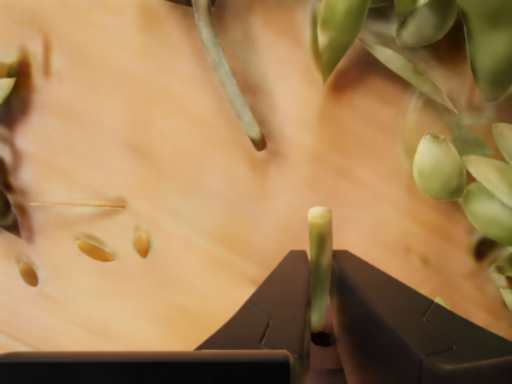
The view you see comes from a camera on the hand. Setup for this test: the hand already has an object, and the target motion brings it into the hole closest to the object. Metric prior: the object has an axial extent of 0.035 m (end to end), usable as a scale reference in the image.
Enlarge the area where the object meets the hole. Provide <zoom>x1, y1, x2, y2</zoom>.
<zoom>240, 210, 410, 380</zoom>
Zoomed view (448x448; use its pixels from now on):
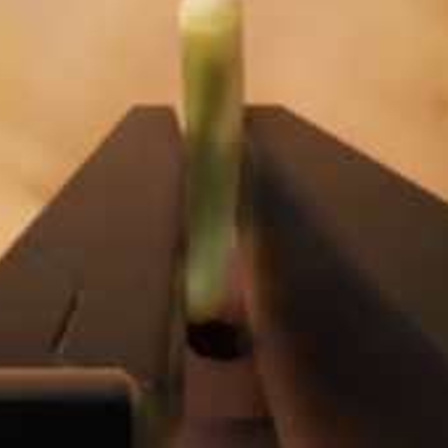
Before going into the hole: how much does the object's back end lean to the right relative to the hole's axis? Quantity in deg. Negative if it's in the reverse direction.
-1
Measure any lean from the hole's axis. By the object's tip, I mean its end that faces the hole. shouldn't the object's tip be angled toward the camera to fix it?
yes
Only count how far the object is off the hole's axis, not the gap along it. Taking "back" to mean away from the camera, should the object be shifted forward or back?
forward
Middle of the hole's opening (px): (219, 340)
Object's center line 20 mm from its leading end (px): (204, 143)
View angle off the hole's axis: 55 degrees
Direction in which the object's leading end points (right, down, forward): [0.02, 0.86, 0.51]
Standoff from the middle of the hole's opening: 1.7 mm
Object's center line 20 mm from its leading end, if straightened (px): (212, 116)
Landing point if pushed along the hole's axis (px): (192, 318)
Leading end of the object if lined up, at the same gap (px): (221, 325)
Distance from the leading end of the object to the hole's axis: 4.0 mm
